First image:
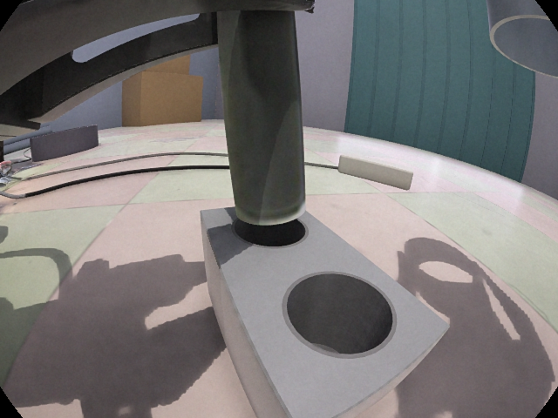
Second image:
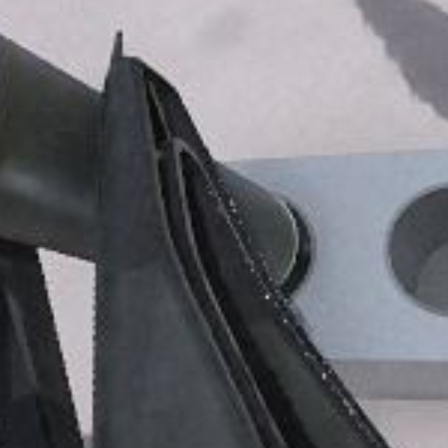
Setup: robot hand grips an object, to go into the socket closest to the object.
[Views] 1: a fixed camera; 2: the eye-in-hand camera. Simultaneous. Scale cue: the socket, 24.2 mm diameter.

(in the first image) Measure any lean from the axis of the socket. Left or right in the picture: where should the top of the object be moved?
Right
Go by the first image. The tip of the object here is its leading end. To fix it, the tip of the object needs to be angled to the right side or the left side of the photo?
It needs to be angled to the left side.
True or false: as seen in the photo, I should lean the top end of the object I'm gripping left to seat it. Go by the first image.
False
